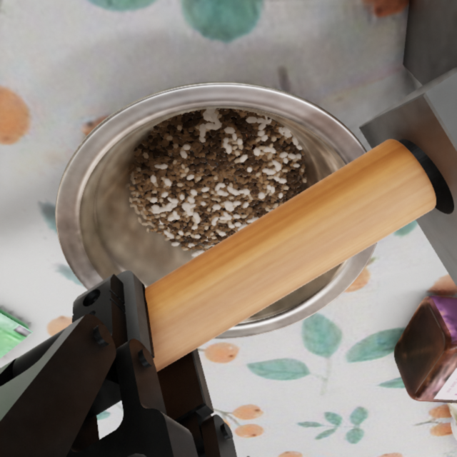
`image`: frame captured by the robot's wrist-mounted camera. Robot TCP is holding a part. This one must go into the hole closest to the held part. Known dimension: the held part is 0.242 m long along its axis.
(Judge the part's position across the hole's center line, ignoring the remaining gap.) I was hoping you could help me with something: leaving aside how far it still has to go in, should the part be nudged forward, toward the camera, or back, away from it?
forward

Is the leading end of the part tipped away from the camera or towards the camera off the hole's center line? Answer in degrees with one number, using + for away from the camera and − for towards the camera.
-1

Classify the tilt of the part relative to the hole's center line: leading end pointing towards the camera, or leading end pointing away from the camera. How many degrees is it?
Towards, 1°

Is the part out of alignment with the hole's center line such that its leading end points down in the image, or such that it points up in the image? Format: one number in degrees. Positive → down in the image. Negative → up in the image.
1

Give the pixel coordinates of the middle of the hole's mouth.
(424, 176)

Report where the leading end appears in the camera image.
(412, 172)

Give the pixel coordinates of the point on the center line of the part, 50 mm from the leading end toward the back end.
(279, 252)

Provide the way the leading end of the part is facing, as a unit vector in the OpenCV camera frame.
[0.85, -0.52, -0.10]

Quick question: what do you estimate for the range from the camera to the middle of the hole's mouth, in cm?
16.6 cm

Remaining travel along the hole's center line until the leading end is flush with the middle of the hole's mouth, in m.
0.0019 m

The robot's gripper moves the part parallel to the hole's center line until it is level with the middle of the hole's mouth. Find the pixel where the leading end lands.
(417, 169)
